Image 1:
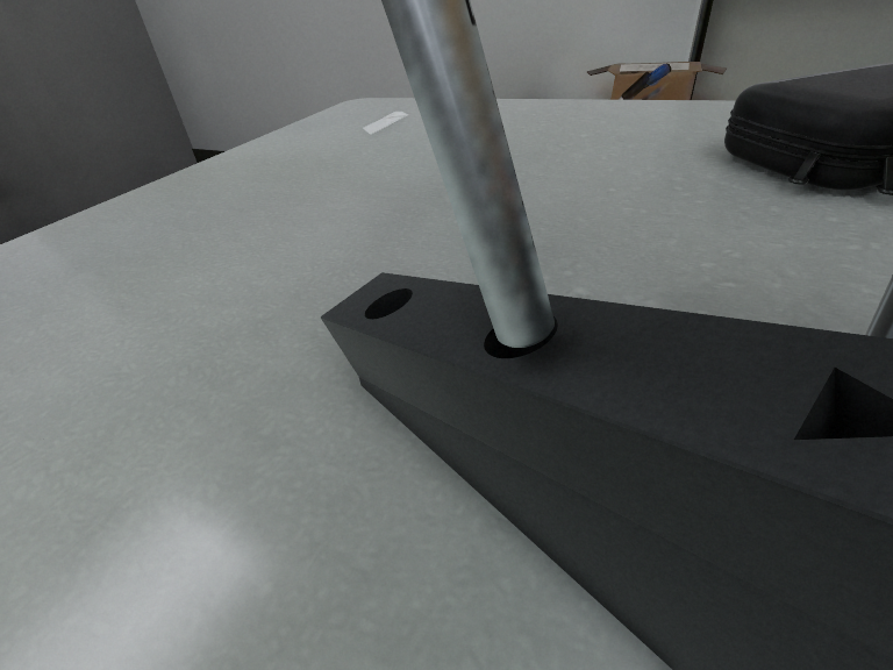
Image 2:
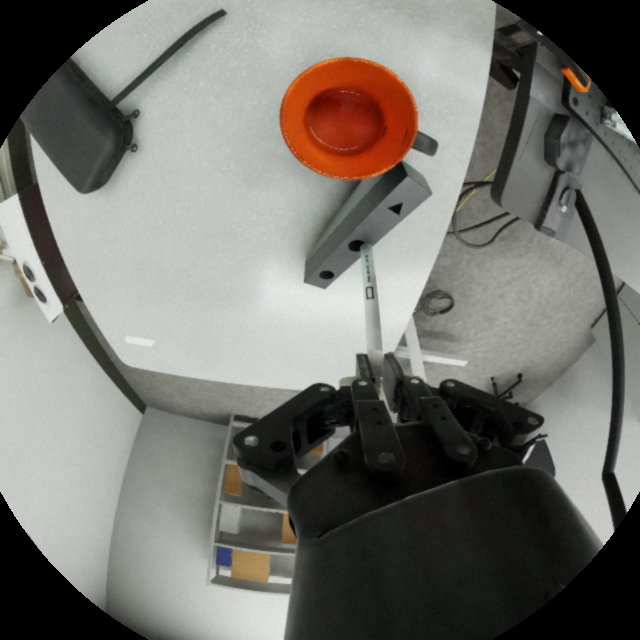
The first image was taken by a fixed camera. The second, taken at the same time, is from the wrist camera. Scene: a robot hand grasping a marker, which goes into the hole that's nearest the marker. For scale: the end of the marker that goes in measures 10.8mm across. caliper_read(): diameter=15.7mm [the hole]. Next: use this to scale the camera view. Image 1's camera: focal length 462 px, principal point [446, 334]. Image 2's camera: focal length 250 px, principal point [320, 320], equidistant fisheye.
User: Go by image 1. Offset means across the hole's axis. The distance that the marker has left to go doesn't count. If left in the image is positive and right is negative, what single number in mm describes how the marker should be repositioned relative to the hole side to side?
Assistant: +1 mm
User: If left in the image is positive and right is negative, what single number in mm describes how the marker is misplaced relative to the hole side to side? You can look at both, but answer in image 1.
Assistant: -1 mm
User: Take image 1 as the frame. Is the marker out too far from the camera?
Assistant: No
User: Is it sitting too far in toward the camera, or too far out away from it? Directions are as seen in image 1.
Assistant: Too far in toward the camera
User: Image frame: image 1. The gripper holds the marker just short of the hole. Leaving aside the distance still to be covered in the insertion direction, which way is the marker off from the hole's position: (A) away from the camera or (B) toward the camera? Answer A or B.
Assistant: B
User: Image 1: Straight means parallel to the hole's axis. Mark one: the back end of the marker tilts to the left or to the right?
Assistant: right
